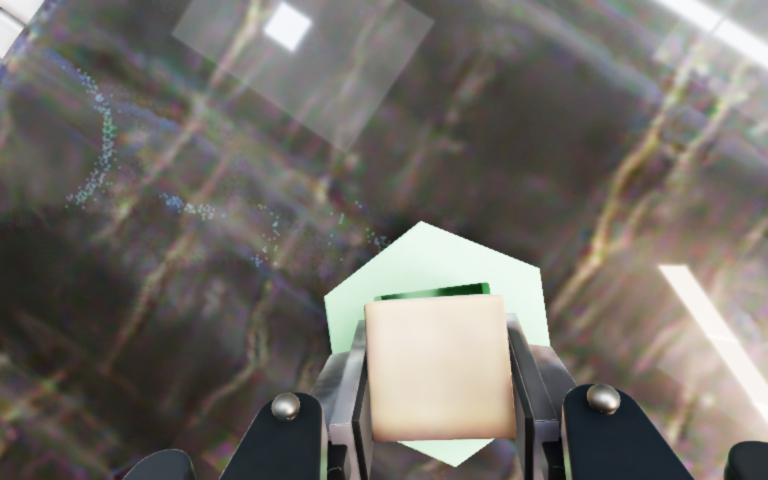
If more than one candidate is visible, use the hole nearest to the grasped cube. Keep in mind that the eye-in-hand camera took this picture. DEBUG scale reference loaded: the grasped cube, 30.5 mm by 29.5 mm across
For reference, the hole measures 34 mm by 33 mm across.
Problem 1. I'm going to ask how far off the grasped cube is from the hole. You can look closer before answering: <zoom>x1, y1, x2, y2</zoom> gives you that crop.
<zoom>320, 210, 590, 480</zoom>
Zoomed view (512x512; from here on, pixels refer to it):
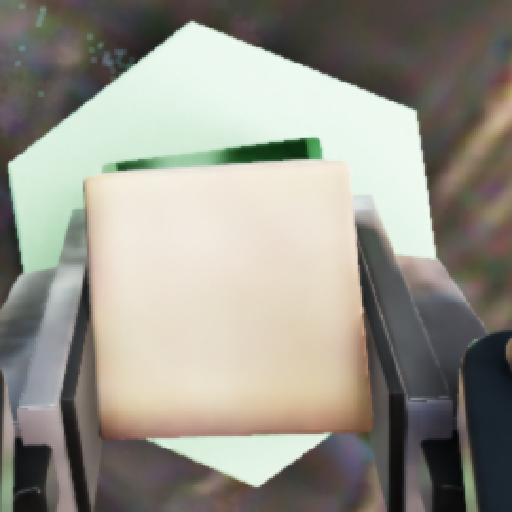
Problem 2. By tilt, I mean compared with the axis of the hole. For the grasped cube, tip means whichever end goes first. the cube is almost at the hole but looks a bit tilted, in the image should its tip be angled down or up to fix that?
its tip should be angled up.
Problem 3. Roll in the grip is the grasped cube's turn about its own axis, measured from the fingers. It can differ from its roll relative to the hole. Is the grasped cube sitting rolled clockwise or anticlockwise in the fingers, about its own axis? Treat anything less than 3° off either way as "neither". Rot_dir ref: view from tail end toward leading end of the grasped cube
neither
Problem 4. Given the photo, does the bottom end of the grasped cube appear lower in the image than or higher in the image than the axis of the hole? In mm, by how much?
0.4 mm lower
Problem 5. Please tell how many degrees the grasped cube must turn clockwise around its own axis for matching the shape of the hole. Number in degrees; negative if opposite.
-4
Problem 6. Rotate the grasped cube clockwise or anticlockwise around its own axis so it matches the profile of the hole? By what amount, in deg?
4° anticlockwise
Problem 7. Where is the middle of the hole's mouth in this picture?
(224, 256)
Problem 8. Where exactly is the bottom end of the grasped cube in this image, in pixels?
(223, 263)
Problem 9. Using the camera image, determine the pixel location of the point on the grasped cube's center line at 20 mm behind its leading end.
(223, 282)
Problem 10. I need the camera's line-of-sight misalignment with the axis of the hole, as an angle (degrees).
15
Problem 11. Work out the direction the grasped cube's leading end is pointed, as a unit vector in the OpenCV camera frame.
[0.12, 0.11, 0.99]
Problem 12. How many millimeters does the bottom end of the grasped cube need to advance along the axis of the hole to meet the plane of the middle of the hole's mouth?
Can't tell exactly when looking along the axis: roughly 0 to 8 mm. A look from the side would help.
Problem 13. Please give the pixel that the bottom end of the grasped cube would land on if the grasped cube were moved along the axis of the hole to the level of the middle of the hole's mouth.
(222, 258)
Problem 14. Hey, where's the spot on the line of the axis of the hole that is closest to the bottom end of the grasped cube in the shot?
(224, 260)
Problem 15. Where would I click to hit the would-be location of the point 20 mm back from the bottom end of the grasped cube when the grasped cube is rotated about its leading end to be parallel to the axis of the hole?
(227, 304)
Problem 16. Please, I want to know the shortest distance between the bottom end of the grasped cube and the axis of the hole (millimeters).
0.4
